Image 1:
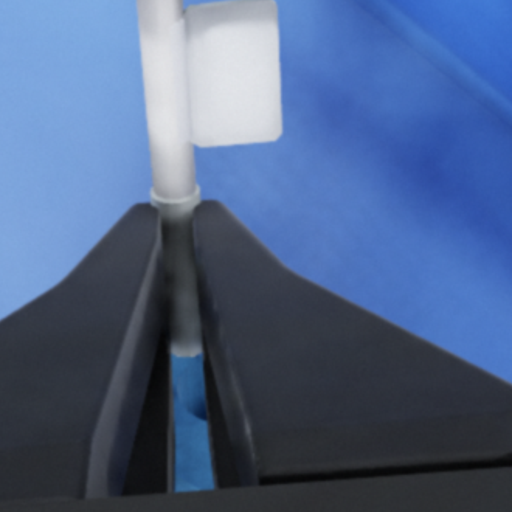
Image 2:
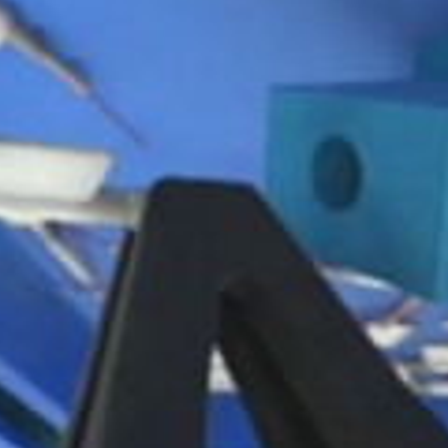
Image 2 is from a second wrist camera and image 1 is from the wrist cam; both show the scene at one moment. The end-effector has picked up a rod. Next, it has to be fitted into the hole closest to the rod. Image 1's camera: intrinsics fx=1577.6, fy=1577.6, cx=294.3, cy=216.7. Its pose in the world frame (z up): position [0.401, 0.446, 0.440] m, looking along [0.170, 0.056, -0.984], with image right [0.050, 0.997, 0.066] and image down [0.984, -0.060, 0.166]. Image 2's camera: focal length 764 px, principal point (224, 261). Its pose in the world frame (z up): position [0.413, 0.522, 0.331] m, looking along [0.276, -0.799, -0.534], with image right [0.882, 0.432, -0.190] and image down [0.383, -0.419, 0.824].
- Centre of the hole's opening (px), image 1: (224, 386)
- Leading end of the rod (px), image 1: (187, 344)
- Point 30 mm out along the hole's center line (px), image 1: (214, 203)
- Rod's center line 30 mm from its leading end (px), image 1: (169, 106)
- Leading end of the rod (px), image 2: (264, 217)
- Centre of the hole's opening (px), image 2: (335, 173)
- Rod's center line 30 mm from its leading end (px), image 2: (48, 200)
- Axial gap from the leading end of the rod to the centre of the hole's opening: 11.8 mm
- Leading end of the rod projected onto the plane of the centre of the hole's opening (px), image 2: (330, 207)
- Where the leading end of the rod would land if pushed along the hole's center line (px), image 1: (192, 411)
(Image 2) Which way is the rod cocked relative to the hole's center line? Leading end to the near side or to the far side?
Near side
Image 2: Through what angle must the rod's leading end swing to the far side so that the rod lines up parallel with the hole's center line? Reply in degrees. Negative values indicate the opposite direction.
+6
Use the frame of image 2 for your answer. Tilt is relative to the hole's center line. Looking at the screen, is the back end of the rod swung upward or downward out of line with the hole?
upward
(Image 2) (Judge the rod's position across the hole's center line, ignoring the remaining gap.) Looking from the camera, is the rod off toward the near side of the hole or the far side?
Far side
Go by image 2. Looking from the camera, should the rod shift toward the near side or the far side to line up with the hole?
Near side
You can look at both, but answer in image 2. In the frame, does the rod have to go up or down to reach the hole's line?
It has to go up in the frame.
